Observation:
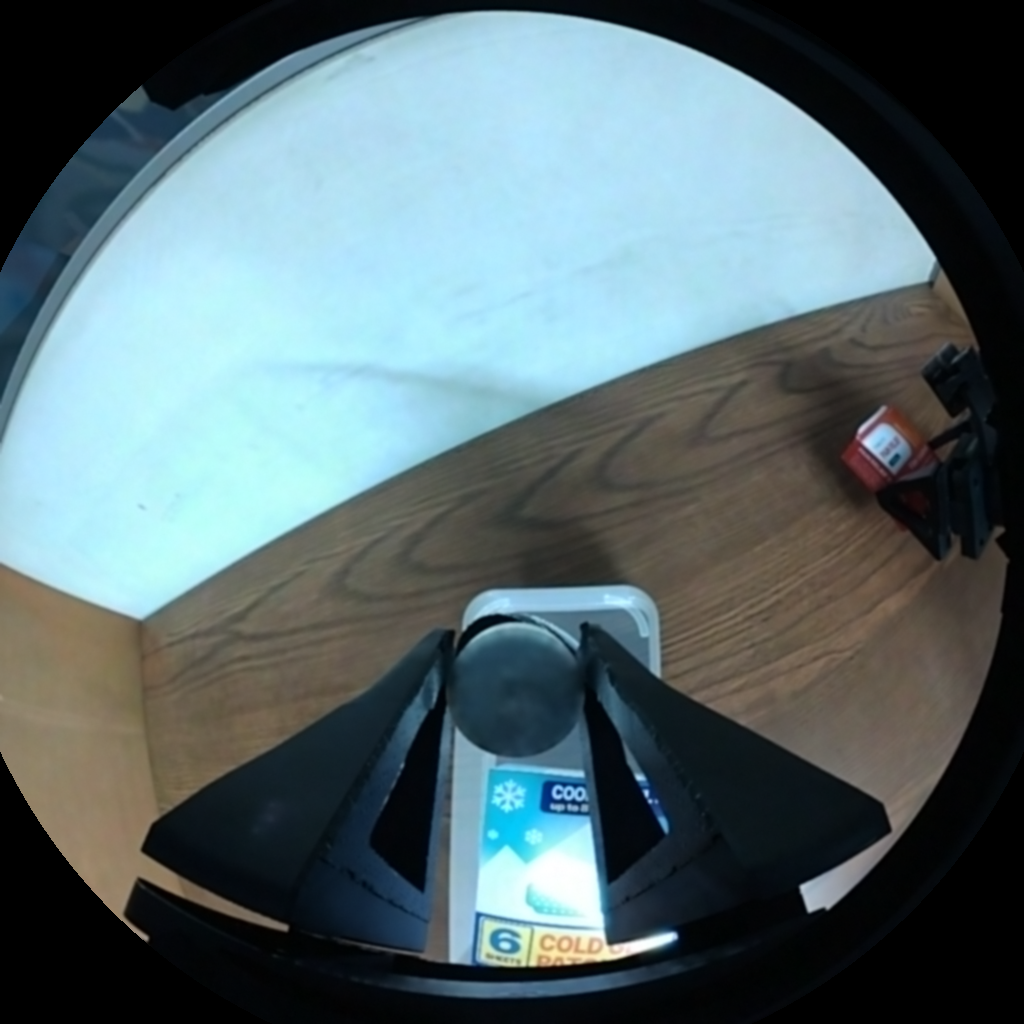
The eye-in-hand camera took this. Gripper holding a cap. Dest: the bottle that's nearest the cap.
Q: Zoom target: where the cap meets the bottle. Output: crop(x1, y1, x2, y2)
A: crop(430, 560, 680, 810)
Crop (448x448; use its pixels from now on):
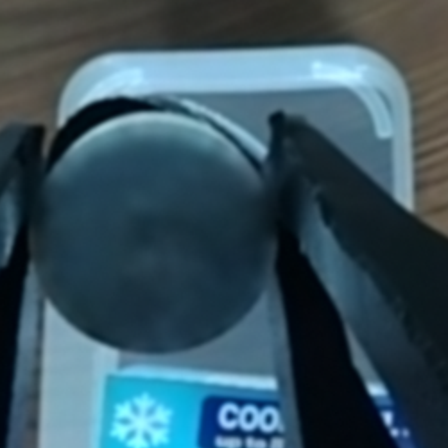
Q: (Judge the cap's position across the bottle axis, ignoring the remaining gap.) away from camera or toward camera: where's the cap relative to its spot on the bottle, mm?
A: toward camera, 9.1 mm
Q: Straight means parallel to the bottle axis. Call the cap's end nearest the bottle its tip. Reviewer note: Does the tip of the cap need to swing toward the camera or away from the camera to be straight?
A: The tip needs to swing 16° toward the camera.
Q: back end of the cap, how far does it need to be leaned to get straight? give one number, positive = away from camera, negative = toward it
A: +16°
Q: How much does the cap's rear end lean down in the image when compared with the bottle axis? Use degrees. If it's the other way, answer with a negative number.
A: 10
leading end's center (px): (153, 219)
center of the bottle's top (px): (116, 171)
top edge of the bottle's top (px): (125, 93)
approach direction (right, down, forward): [0.26, 0.41, 0.88]
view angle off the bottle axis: 18 degrees
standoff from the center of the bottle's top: 9.0 mm
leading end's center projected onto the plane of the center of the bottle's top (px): (168, 219)
